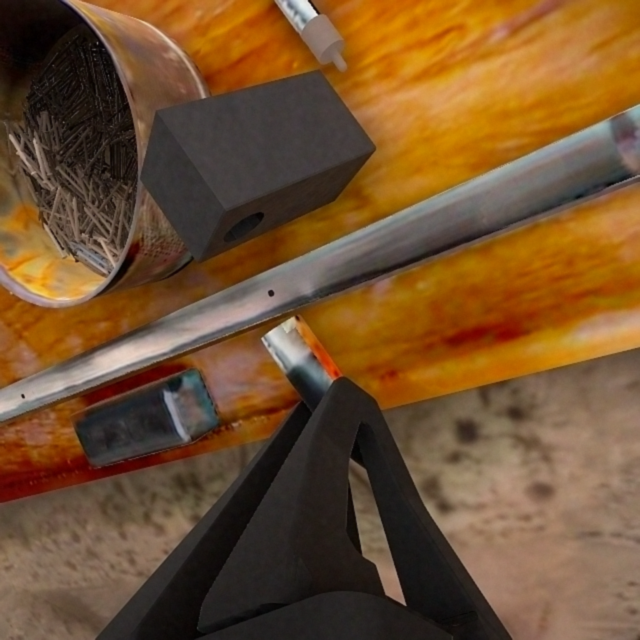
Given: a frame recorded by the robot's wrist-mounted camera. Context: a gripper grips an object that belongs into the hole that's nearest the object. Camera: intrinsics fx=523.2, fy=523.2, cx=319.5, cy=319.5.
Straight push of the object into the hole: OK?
Not yet. Move the object 7.9 mm to the right and 0.8 mm away from the viewer. Then push it straight in.
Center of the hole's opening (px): [244, 227]
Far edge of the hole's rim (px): [247, 233]
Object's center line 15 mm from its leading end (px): [309, 369]
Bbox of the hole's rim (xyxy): [223, 212, 264, 242]
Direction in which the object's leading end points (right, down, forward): [-0.57, -0.82, 0.08]
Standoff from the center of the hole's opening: 30.1 mm
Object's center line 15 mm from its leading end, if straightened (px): [309, 369]
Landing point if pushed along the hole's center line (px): [221, 241]
